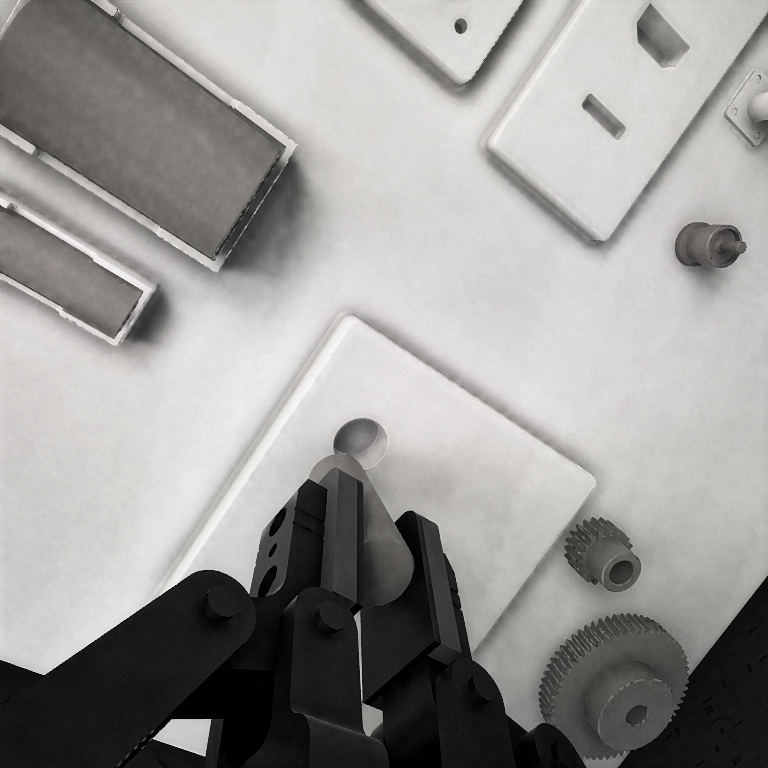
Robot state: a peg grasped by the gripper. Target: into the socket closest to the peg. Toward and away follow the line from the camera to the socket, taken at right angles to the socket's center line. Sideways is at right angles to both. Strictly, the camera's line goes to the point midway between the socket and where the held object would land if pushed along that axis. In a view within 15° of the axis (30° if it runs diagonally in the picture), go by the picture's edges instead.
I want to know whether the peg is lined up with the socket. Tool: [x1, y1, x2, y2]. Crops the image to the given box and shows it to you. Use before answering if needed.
[200, 330, 440, 570]
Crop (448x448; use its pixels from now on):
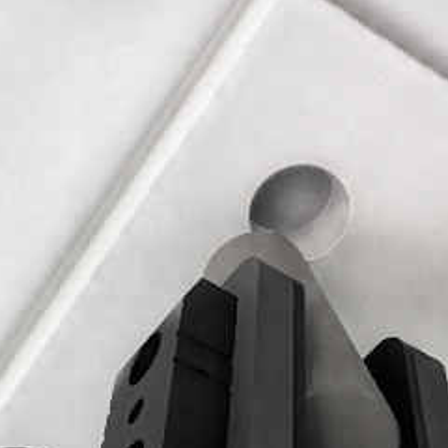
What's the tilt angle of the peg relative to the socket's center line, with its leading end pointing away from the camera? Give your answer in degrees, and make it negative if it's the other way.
1
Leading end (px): (255, 281)
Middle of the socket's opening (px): (300, 214)
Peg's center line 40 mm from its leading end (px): (312, 413)
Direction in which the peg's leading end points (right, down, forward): [-0.24, -0.23, 0.94]
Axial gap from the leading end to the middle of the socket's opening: 17.1 mm
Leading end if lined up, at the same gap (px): (322, 254)
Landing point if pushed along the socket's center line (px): (238, 238)
